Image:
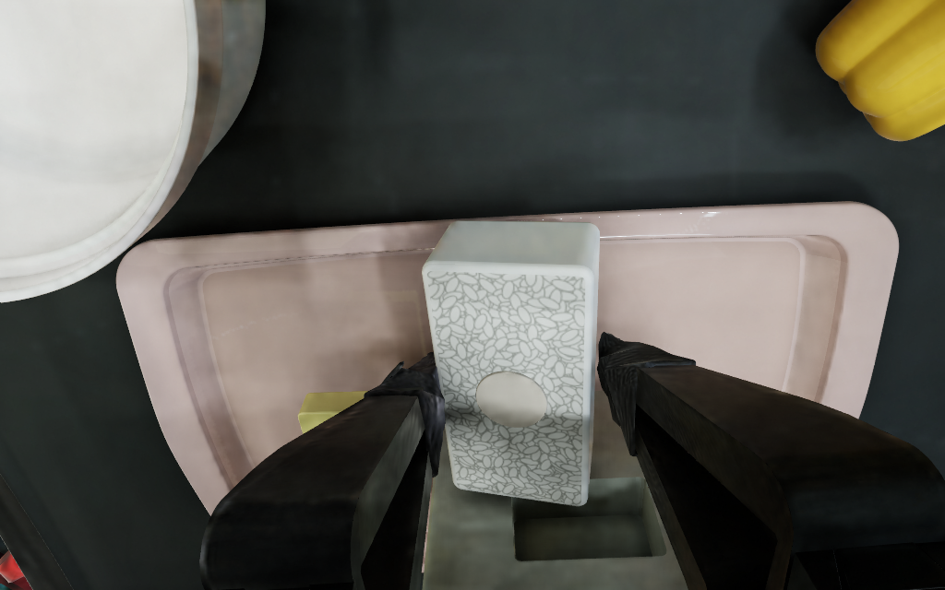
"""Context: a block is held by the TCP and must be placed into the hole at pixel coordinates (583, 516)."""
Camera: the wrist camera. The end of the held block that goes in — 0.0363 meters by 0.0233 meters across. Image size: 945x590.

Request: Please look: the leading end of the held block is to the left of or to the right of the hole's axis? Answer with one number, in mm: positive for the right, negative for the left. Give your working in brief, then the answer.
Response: Leading end at [525, 467], hole at [583, 516]
Gap along the axis ≈ 2.9 mm
Pushed straight in, it lands at [526, 474]
Its miss has a component of 56.1 px to the left
Scale that way ≈ 3.7 px/mm
Offset = 56.1 / 3.7 = 15.2 mm
So: -15.2
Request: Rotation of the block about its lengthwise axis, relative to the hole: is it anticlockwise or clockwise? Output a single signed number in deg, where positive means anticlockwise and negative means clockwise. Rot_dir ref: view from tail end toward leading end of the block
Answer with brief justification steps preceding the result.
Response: Across its leading end, its midline runs from [465, 459] to [589, 475]
Matched to the hole, that would run from [463, 470] to [588, 464]
So it's rolled about 13° clockwise
So: -13
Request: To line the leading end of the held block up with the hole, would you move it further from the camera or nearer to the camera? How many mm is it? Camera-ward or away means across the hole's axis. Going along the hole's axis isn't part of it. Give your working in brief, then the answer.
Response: Leading end at [525, 467], hole at [583, 516]
Gap along the axis ≈ 2.9 mm
Pushed straight in, it lands at [526, 474]
Its miss has a component of 41.0 px further from the camera
Scale that way ≈ 3.0 px/mm
Offset = 41.0 / 3.0 = 13.7 mm
So: 13.7 mm nearer
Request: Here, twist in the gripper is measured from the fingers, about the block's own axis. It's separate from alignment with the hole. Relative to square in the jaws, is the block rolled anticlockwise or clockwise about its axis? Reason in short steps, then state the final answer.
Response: Across its leading end, its midline runs from [465, 459] to [589, 475]
Square in the fingers, that would run from [463, 472] to [588, 462]
So it's rolled about 15° clockwise
So: Clockwise
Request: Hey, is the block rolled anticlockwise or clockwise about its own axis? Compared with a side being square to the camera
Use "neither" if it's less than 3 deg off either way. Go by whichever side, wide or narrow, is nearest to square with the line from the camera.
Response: Clockwise
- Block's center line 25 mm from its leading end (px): [521, 400]
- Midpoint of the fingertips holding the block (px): [518, 355]
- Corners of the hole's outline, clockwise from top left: [510, 482], [644, 476], [668, 555], [514, 561]
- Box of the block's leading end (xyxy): [455, 431, 591, 510]
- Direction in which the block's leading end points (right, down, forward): [0.09, 0.85, 0.51]
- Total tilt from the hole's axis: 0 deg
